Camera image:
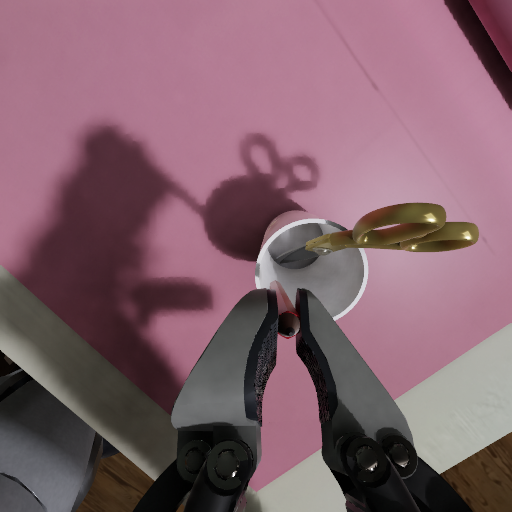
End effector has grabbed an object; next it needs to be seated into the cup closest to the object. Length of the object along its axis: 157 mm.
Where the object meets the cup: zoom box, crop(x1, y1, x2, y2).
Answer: crop(170, 130, 450, 410)
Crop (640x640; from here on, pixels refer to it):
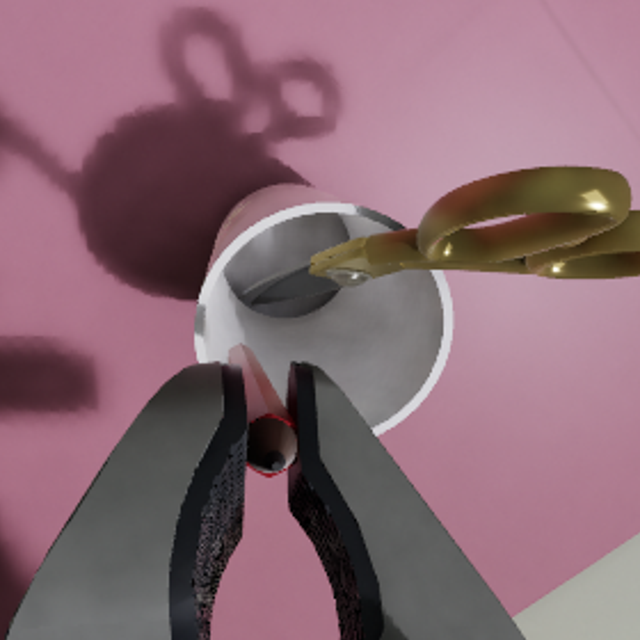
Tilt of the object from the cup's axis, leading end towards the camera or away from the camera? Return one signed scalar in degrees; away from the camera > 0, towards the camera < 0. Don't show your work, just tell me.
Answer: 16
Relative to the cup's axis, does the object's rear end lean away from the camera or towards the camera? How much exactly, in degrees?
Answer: 16° towards
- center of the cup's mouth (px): [323, 330]
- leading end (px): [240, 357]
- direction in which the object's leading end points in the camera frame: [0.03, 0.01, 1.00]
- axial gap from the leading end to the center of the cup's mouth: 8.8 mm
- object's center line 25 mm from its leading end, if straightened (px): [244, 389]
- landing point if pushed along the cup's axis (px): [238, 347]
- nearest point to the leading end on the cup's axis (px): [327, 339]
